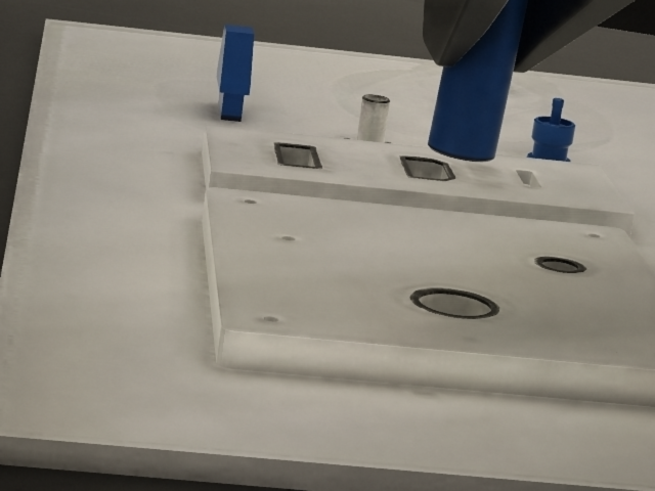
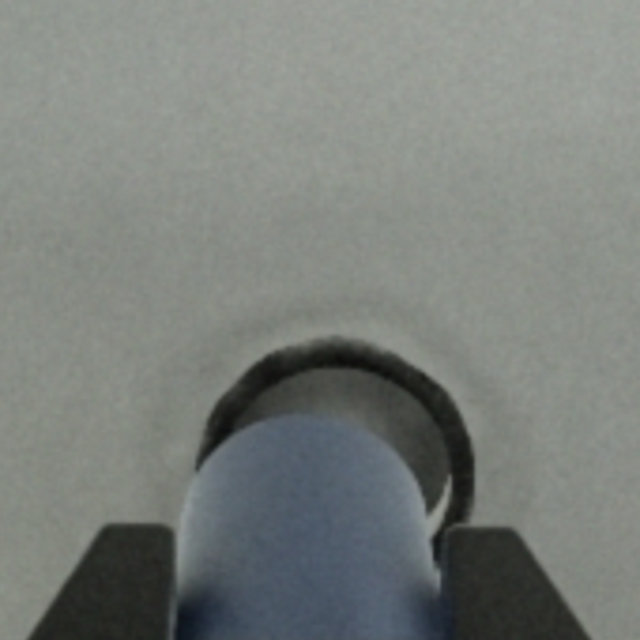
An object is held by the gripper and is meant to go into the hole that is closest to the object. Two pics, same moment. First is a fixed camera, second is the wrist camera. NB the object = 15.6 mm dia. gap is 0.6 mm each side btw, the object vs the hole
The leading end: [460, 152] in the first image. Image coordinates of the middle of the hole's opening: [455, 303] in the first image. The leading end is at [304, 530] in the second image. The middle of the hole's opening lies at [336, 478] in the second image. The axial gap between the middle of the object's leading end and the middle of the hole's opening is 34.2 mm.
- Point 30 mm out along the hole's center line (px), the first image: [474, 178]
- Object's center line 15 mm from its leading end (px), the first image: [474, 88]
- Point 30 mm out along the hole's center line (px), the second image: [318, 601]
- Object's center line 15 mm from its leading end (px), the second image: [306, 603]
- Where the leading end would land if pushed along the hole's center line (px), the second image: [327, 399]
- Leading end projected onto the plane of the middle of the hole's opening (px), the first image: [439, 294]

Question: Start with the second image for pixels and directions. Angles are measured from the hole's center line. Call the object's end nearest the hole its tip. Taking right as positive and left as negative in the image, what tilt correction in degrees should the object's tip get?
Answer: 3°

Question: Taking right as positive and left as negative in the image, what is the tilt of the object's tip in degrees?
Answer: -3°

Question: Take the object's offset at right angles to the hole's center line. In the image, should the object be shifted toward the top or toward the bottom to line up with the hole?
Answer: Toward the bottom

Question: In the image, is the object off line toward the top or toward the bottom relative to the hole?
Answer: Toward the top

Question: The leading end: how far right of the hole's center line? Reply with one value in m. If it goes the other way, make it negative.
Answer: -0.001

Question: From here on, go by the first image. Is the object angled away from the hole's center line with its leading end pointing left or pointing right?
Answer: Left

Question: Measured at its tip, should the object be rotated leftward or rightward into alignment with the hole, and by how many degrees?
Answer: Rightward, 3°
